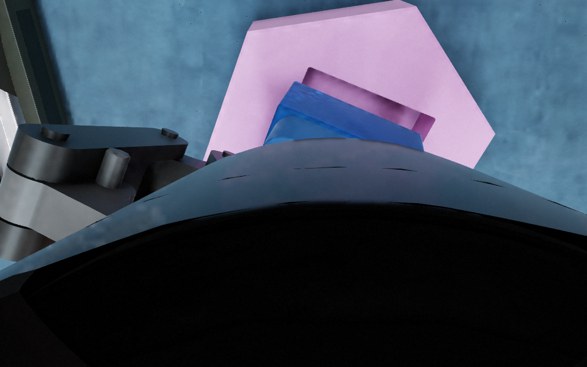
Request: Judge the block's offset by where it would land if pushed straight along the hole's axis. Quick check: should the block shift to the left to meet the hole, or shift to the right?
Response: It should shift to the right.
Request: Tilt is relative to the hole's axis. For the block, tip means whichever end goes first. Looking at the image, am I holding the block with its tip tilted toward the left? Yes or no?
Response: No
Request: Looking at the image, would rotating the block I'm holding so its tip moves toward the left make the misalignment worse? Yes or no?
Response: No
